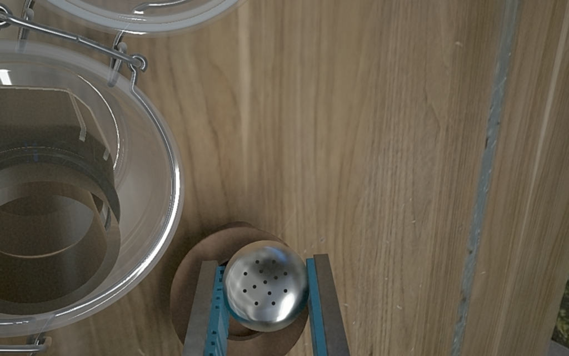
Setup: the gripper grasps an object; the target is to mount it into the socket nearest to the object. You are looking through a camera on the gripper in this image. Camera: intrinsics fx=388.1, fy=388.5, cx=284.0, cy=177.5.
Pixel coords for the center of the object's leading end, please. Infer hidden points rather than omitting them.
x=267, y=288
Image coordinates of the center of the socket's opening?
x=240, y=297
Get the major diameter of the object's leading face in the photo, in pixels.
84
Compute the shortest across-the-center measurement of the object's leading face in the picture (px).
80
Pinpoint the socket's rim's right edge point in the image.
x=281, y=297
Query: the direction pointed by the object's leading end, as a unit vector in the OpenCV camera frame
[0.00, 0.38, 0.93]
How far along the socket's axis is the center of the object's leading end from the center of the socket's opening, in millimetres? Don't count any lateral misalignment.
Unclear when looking along the axis: probably 3 to 22 mm. A look from the side would settle it.
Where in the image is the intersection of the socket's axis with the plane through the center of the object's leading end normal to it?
x=239, y=298
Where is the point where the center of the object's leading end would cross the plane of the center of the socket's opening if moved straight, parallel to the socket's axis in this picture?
x=267, y=288
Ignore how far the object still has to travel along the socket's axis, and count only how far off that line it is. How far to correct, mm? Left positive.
11 mm
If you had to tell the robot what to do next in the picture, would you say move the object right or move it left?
I'd say move it left.
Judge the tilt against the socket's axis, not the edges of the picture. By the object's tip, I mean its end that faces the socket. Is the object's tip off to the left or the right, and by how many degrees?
The right, 2°
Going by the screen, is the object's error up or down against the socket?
The error is up on the screen.
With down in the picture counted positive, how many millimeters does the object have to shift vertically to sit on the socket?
4 mm
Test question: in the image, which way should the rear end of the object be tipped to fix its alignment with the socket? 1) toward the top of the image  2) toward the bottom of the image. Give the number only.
2
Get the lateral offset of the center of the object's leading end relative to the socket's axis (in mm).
12
